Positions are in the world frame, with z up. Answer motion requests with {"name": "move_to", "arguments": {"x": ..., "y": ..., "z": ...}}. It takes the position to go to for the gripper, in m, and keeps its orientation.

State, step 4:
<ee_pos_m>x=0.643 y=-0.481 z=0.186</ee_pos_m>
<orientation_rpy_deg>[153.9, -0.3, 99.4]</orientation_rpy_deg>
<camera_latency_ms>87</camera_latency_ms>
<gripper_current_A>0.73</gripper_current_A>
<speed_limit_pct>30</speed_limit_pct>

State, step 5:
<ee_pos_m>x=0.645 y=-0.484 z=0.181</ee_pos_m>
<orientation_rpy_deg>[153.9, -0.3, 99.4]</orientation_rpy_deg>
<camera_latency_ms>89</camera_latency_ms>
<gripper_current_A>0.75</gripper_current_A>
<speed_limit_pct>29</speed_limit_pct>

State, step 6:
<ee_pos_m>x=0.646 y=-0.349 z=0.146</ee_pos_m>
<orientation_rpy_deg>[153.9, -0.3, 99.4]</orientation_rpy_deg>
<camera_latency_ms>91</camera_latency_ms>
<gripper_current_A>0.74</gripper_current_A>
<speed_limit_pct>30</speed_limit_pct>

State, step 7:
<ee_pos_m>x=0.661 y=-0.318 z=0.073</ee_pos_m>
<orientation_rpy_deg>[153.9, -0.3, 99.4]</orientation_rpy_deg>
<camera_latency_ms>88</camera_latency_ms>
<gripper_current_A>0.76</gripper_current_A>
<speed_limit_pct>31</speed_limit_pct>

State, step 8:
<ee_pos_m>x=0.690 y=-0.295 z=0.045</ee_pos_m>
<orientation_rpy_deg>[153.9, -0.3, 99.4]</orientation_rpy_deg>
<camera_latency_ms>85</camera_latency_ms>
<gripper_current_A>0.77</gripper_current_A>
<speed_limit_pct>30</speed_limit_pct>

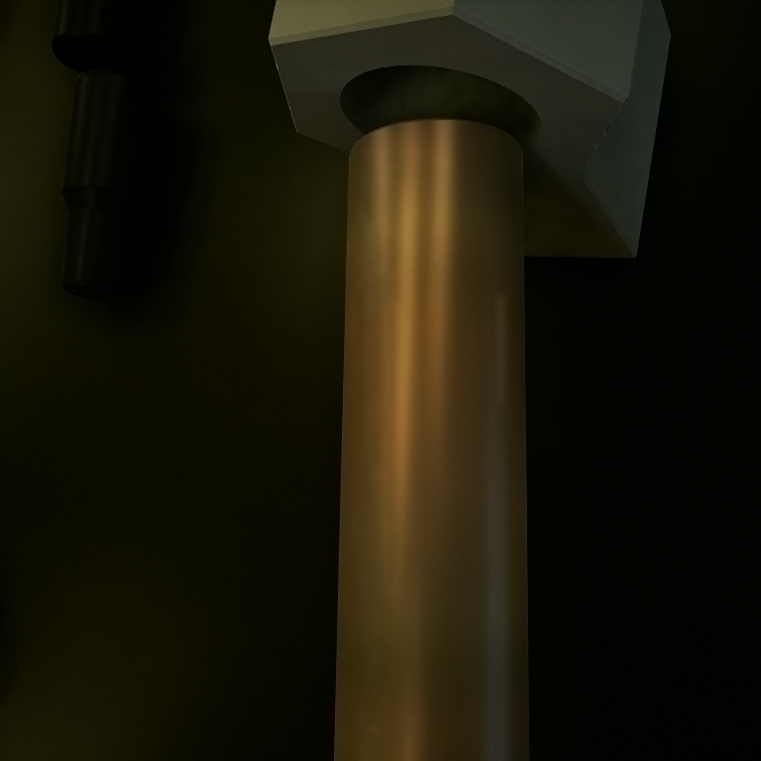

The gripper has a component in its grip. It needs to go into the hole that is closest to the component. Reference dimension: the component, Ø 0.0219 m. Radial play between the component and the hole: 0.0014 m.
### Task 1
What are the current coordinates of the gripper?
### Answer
x=0.690 y=-0.295 z=0.045
